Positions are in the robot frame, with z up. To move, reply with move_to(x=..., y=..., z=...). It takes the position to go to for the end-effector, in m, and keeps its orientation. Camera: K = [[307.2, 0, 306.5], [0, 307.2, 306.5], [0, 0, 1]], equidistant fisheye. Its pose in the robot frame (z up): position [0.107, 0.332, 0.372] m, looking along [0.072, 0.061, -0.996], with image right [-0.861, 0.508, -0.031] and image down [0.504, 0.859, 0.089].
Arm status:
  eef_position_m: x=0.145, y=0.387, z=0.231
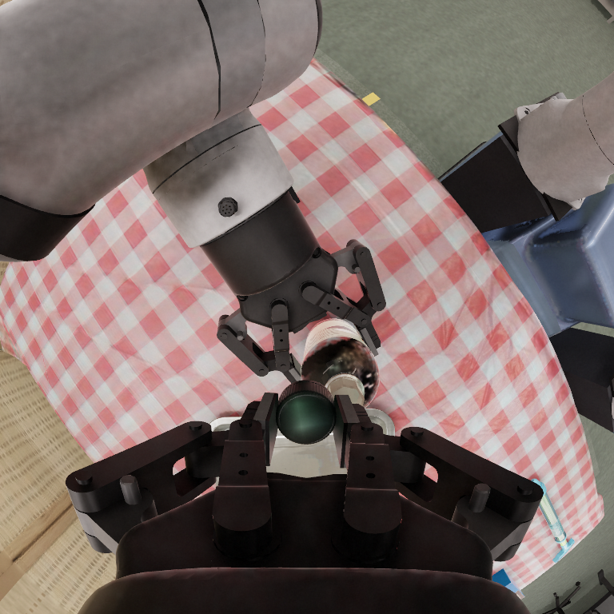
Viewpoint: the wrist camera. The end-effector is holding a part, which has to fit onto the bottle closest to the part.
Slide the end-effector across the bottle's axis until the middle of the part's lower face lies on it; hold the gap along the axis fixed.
move_to(x=0.130, y=0.410, z=0.231)
